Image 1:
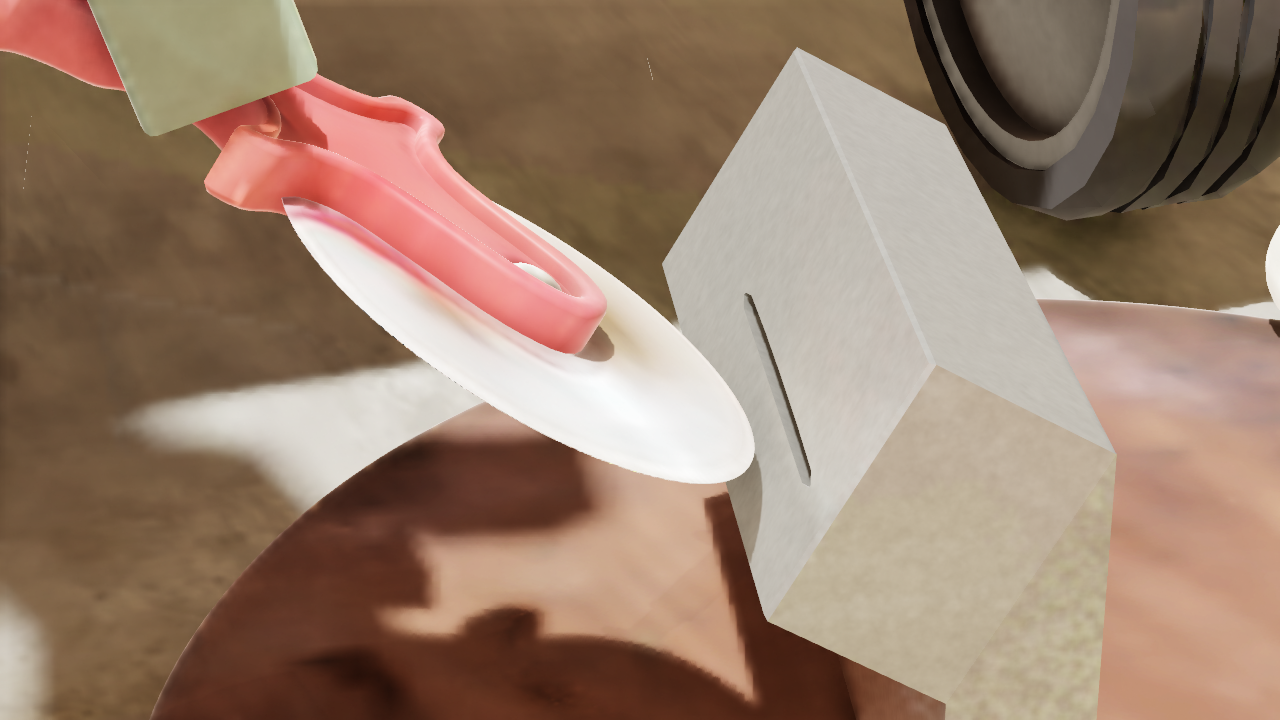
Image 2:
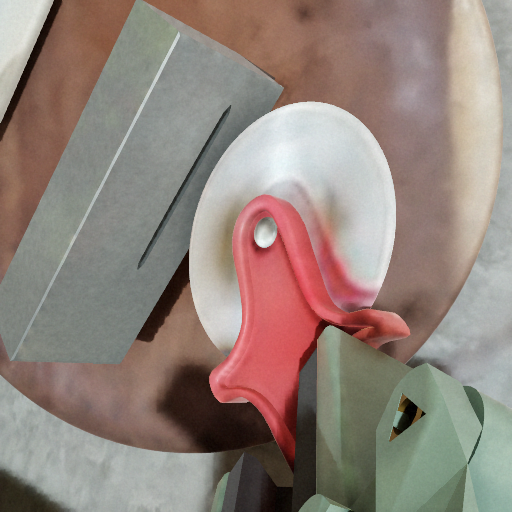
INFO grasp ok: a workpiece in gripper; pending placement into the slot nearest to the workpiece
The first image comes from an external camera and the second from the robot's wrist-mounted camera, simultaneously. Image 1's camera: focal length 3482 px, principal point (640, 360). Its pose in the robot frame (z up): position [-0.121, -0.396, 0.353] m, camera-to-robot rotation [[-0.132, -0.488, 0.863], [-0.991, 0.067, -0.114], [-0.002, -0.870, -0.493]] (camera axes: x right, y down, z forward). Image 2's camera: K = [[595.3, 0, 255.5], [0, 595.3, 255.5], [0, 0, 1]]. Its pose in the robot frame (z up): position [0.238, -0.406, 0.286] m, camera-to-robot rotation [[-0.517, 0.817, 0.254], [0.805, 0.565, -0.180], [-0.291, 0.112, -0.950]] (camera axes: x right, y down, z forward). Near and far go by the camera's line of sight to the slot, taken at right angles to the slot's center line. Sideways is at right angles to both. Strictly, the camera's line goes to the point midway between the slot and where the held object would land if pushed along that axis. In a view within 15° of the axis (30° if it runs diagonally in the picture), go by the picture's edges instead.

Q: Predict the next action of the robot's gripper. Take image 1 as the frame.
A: Swing the workpiece's tail end 3° toward the bottom of the picture, pivoting on its leading end. Move the workpiece 7.5 mm toward the top of the picture and 11.4 mm further from the camera. Then slide it straight in.
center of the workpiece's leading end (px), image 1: (752, 434)
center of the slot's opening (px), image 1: (776, 383)
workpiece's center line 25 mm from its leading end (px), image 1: (591, 346)
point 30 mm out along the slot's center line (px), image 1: (584, 289)
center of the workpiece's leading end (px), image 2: (216, 164)
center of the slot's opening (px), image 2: (181, 191)
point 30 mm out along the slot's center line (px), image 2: (229, 249)
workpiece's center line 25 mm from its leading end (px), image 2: (256, 212)
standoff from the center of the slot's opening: 4.0 mm
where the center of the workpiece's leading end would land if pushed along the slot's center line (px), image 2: (210, 157)
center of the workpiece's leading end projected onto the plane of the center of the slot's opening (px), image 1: (777, 447)
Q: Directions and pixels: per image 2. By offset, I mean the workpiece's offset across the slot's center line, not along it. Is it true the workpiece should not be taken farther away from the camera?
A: No
